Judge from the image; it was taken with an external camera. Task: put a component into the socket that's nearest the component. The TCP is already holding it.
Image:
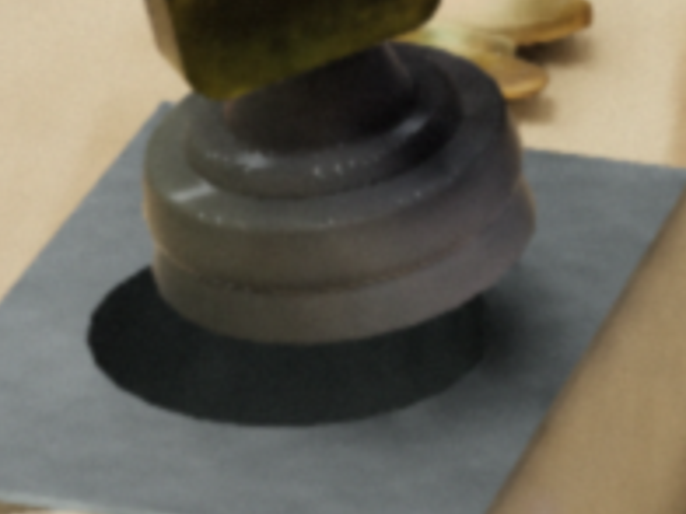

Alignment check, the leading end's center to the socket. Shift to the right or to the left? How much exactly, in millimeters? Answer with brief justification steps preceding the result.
Leading end at x=345, y=238, socket at x=290, y=328
Gap along the axis ≈ 7.4 mm
Pushed straight in, it lands at x=347, y=320
Its miss has a component of 56.5 px to the right
Scale that way ≈ 12.48 px/mm
Offset = 56.5 / 12.48 = 4.5 mm
Final answer: 4.5 mm left
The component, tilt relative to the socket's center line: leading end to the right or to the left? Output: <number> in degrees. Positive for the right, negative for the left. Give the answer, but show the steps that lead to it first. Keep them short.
Leading end at x=345, y=238
10 mm back along its center line: x=324, y=131
If it were straight, that would be at x=342, y=126
The difference has a component of 17.8 px to the left
At about 12.68 px/mm, that's 17.8 / 12.68 = 1.4 mm
Its rear end leans asin(1.4 / 10) = 8° that way, so its leading end points to the right
Final answer: +8
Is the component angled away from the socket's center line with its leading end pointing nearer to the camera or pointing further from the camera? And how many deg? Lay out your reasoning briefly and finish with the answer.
Leading end at x=345, y=238
10 mm back along its center line: x=324, y=131
If it were straight, that would be at x=342, y=126
The difference has a component of 3.4 px nearer to the camera
At about 5.61 px/mm, that's 3.4 / 5.61 = 0.6 mm
Its rear end leans asin(0.6 / 10) = 3° that way, so its leading end points further from the camera
Final answer: 3 deg further
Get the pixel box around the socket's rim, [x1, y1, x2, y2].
[86, 235, 493, 427]
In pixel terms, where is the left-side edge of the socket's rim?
x=86, y=334
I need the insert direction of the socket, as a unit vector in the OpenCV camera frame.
[-0.02, 0.88, 0.47]
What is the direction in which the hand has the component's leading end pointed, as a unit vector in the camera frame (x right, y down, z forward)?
[0.11, 0.84, 0.53]
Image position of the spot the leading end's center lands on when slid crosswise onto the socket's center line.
x=288, y=246
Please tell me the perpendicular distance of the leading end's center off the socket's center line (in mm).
4.7
